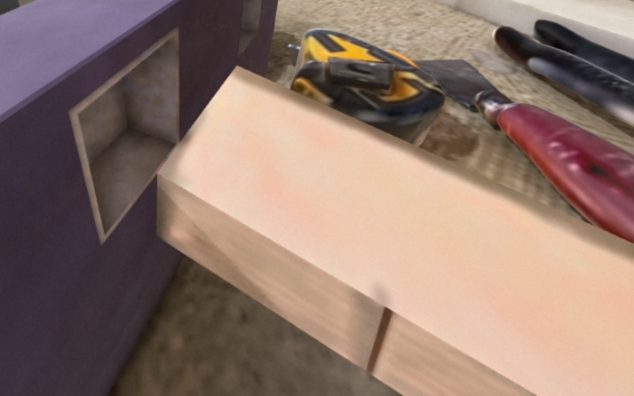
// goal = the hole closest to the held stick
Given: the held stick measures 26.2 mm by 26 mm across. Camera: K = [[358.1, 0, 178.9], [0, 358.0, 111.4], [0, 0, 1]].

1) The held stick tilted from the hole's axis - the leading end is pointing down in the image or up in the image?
up

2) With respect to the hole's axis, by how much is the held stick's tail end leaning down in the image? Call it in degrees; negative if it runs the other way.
9

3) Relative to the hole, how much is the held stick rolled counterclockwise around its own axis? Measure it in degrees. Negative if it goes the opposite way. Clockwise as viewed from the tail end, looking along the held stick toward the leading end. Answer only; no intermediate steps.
11

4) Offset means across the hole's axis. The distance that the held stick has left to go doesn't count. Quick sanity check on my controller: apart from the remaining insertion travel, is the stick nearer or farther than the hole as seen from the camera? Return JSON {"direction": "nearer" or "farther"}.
{"direction": "nearer"}

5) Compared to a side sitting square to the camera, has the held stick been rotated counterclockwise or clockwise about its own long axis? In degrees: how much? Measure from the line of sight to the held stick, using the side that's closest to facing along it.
clockwise, 30°

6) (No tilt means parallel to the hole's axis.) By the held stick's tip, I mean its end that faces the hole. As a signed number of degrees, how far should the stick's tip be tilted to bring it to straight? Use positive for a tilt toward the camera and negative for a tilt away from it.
-6°

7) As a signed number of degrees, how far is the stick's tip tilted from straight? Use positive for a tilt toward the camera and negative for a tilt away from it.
+6°
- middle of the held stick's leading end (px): (194, 154)
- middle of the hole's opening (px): (140, 133)
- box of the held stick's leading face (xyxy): [156, 65, 236, 236]
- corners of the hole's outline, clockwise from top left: (77, 114), (175, 34), (176, 143), (104, 235)
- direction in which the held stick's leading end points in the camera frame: [-0.85, -0.44, 0.28]
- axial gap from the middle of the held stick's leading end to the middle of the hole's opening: 13.2 mm
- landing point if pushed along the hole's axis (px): (136, 133)
